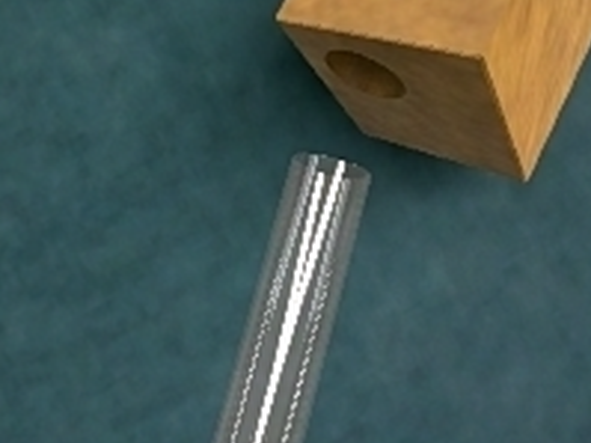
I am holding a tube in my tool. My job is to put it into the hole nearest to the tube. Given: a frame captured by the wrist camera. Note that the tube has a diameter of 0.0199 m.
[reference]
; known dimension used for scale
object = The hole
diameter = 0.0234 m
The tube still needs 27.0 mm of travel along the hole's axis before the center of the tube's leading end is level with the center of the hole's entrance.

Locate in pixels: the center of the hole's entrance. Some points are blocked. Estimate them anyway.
(364, 75)

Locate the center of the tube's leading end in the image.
(331, 166)

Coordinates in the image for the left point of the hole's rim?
(324, 55)

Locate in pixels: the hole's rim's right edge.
(404, 95)

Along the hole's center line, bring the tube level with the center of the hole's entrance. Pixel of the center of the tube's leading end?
(379, 74)

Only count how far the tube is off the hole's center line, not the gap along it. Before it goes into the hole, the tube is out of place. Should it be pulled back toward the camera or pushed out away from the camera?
Pushed out

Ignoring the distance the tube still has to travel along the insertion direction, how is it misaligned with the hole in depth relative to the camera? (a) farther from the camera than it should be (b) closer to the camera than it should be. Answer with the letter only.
b

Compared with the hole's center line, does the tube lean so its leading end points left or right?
left

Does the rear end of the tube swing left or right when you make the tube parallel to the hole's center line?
left

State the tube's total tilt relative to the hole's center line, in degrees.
12 deg
